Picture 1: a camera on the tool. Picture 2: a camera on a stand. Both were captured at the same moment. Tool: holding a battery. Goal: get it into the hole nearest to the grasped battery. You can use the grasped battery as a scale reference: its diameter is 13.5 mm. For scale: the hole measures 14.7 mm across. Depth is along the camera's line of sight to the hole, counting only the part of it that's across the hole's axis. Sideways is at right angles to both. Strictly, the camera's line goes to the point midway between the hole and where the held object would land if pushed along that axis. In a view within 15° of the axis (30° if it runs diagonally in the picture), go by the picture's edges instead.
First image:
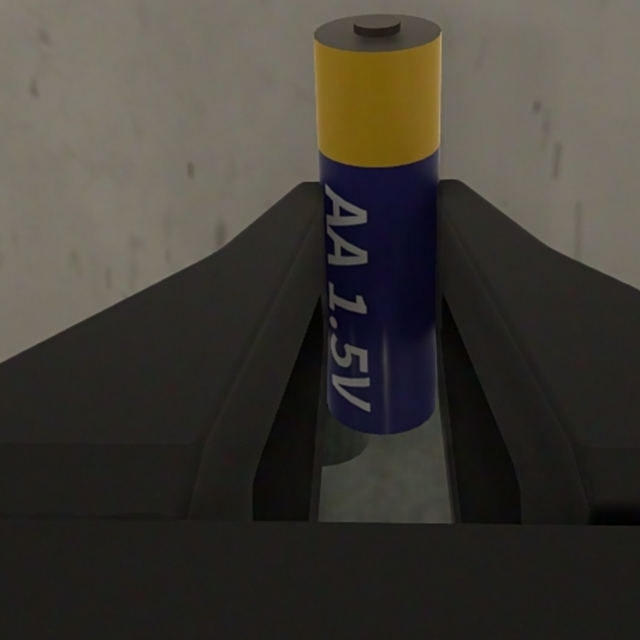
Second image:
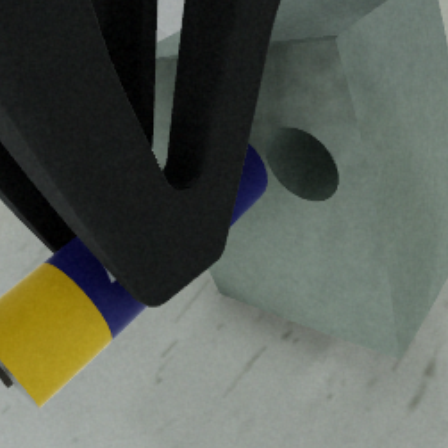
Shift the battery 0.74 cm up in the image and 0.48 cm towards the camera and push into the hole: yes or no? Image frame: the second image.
No. That move goes the wrong way. Tilt the battery's rear end 6 degrees away from the camera, pivoting on its leading end. Shift the battery 0.74 cm down in the image and 0.48 cm towards the camera. Then push it straight in.
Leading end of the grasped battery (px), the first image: (381, 403)
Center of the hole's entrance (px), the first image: (313, 432)
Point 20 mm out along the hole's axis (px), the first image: (321, 298)
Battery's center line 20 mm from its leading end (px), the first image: (380, 265)
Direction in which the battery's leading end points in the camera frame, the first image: [0.06, 0.89, 0.45]
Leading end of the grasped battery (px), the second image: (234, 166)
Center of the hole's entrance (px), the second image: (300, 165)
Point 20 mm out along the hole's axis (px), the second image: (225, 238)
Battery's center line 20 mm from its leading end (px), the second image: (154, 235)
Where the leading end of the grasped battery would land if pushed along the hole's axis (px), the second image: (258, 145)
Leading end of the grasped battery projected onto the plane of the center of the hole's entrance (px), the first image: (377, 448)
